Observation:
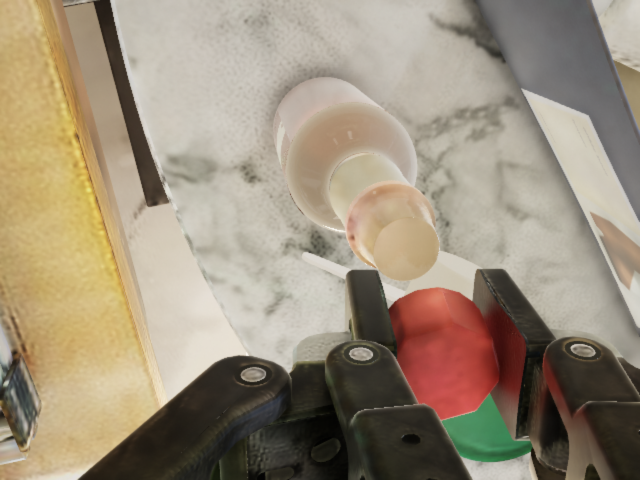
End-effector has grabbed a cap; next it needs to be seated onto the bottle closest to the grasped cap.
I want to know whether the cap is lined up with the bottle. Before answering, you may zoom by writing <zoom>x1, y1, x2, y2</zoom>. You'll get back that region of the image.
<zoom>270, 180, 520, 430</zoom>
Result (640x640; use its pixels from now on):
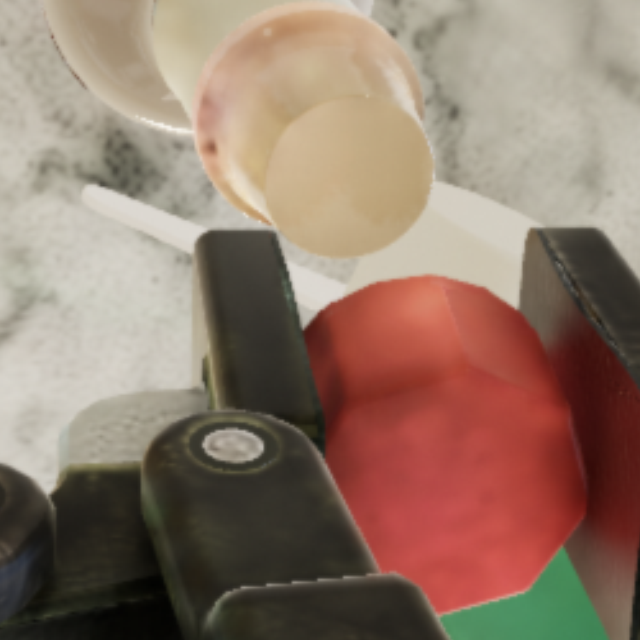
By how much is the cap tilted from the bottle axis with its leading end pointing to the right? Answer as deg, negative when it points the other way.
5
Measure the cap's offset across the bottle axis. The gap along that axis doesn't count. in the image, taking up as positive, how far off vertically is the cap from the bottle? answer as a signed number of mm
-7.2 mm
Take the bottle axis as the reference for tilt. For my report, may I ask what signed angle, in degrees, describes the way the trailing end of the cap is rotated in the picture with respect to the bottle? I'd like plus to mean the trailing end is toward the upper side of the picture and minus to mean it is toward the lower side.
-7°
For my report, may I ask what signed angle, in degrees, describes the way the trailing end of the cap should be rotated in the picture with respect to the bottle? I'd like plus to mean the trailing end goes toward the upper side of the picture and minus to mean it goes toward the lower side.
+7°
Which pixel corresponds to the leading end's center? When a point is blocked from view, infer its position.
[409, 397]
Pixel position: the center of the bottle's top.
[349, 179]
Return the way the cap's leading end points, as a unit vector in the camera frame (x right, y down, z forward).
[-0.04, -0.45, 0.89]
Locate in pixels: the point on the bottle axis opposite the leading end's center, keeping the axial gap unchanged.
[444, 319]
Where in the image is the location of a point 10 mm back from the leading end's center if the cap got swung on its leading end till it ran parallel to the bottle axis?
[441, 452]
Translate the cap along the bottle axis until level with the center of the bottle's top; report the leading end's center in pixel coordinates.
[322, 245]
